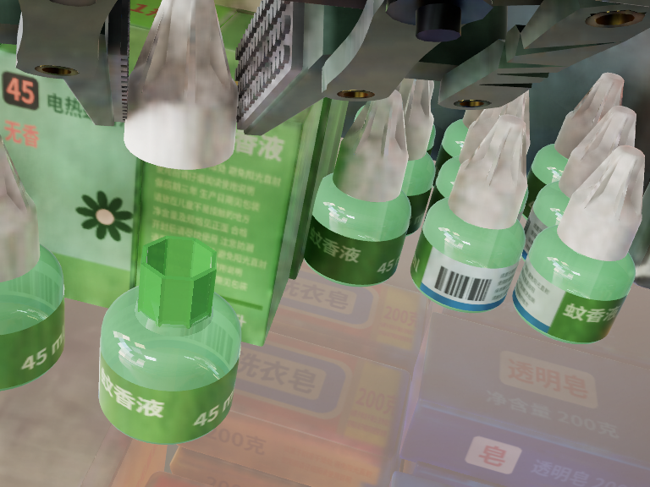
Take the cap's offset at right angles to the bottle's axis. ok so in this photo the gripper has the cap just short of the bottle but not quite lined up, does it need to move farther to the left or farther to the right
farther to the right

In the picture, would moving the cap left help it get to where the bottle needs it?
No

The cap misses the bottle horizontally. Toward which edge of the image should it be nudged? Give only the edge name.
right

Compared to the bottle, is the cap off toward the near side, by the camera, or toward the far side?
Toward the far side, 2.1 mm.

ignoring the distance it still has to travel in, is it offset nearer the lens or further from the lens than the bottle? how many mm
further from the lens, 2.1 mm

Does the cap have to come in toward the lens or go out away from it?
in
